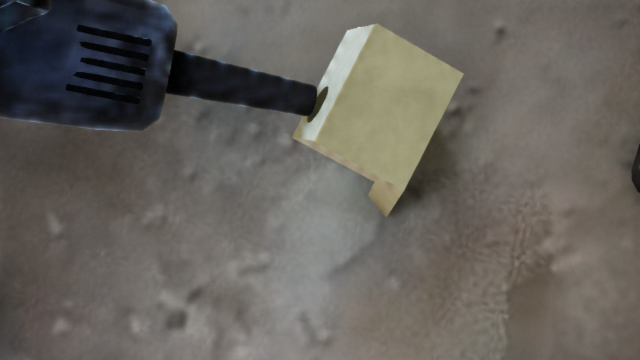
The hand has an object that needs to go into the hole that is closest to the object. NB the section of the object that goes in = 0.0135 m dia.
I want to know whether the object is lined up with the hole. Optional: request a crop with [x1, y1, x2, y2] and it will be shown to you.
[210, 0, 370, 160]
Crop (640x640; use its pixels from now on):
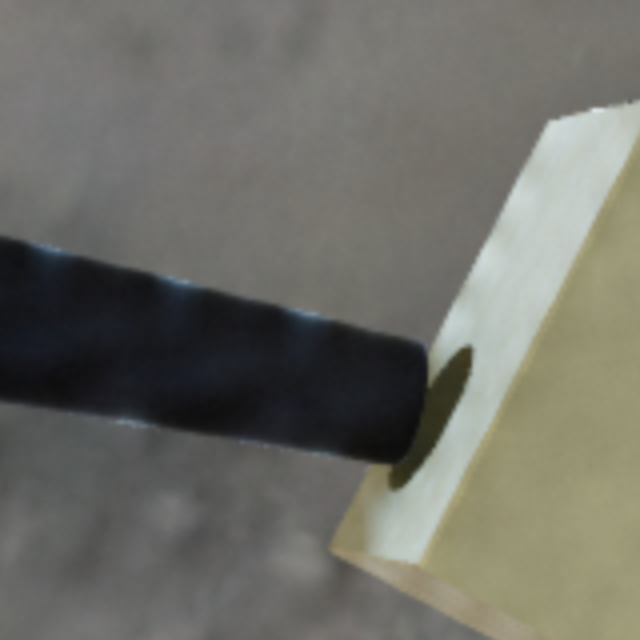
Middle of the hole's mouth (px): (431, 418)
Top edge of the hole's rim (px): (471, 344)
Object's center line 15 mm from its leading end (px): (255, 372)
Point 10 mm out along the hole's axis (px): (337, 366)
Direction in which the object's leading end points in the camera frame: [0.96, 0.18, 0.21]
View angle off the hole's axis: 77.7°
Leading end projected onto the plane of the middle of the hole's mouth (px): (431, 415)
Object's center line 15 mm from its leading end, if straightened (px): (272, 327)

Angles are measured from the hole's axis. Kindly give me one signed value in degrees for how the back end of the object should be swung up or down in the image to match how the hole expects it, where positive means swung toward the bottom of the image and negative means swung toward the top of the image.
-16.7°

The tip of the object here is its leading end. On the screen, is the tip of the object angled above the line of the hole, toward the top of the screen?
Yes
